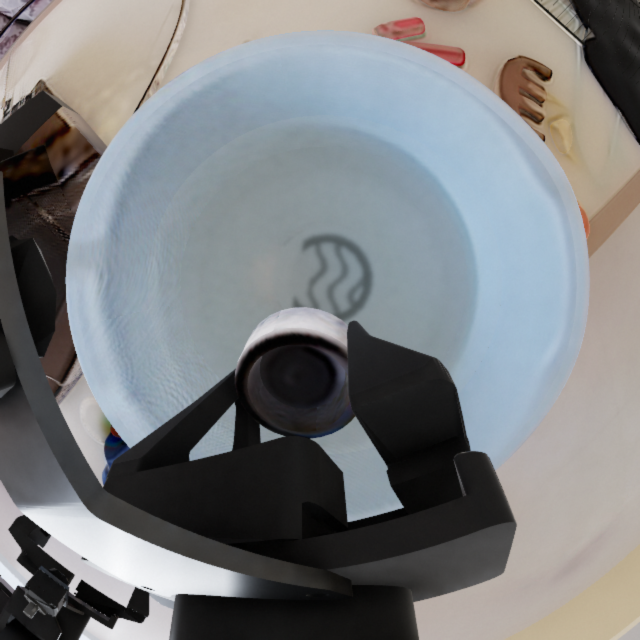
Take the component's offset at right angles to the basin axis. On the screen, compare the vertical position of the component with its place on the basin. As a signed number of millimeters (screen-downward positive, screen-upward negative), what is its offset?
+29.8 mm
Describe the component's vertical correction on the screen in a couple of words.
Move it up
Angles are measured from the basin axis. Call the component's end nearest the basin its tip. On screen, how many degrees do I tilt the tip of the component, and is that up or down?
11°, down
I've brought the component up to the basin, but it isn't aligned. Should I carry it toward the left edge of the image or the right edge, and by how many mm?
The right edge, 6.1 mm
